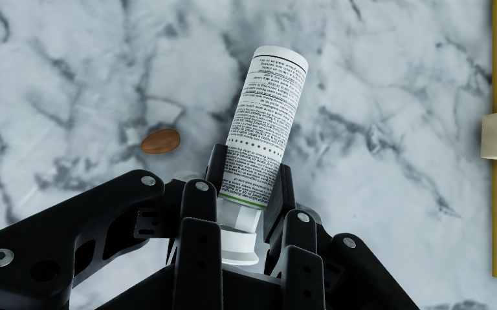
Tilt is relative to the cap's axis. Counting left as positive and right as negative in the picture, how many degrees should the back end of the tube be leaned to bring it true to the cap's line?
6°

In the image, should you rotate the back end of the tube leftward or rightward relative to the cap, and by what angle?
Leftward, 6°

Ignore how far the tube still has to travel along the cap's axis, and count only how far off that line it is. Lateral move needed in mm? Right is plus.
-2 mm

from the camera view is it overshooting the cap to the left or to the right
to the right
